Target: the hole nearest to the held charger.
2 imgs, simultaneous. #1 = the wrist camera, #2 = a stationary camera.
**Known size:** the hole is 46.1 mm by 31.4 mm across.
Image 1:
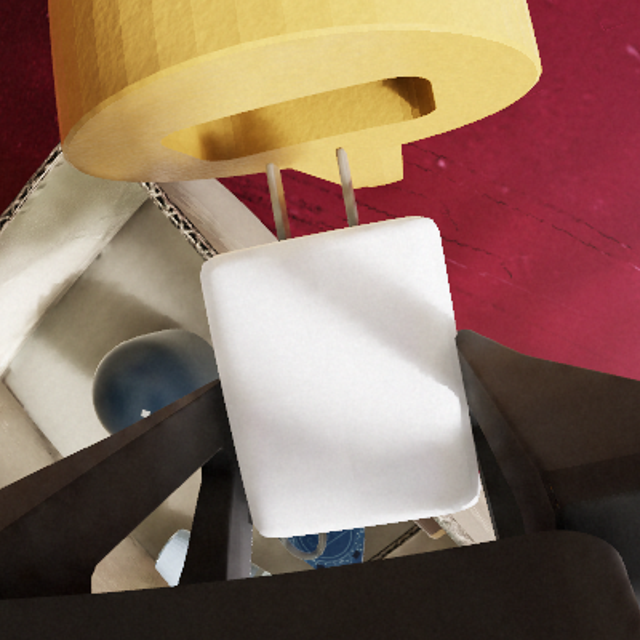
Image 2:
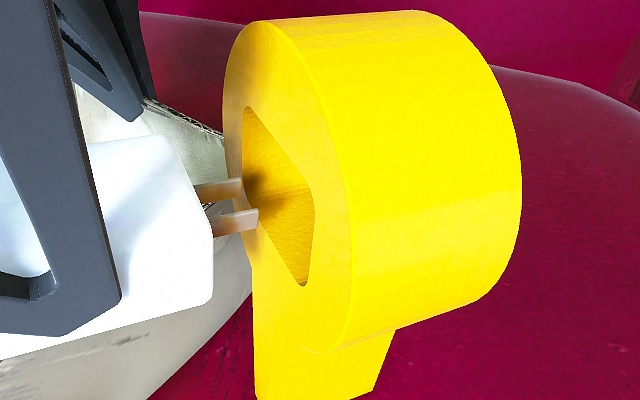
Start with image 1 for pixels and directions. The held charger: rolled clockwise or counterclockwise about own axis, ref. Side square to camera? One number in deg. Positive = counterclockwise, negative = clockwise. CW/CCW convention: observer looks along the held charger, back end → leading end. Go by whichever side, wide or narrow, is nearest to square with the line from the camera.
8
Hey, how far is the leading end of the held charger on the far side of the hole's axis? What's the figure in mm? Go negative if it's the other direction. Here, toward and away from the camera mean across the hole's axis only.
2
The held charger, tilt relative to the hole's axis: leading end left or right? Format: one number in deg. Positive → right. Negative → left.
0
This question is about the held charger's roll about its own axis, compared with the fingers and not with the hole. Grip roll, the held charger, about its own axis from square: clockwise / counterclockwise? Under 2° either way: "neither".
neither
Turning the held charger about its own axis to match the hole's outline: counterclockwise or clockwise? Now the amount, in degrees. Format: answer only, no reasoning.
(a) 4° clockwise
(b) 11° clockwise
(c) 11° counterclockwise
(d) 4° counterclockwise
d
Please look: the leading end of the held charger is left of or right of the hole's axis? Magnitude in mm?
1 mm left
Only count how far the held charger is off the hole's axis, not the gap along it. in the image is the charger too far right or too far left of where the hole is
too far left
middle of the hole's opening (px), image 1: (304, 122)
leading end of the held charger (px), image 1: (306, 157)
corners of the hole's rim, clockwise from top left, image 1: (146, 140), (428, 70), (438, 115), (215, 164)
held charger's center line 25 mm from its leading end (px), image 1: (330, 293)
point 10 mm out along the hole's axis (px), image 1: (313, 176)
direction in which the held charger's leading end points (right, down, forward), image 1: [-0.17, -0.97, -0.16]
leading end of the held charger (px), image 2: (249, 201)
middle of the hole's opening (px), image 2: (272, 192)
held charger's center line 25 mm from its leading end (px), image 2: (149, 222)
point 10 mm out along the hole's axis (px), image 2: (235, 200)
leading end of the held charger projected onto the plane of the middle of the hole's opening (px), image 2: (270, 197)
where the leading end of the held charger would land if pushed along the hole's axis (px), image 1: (300, 126)
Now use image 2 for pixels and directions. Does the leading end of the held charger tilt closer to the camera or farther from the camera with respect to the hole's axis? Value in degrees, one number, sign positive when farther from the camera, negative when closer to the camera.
0
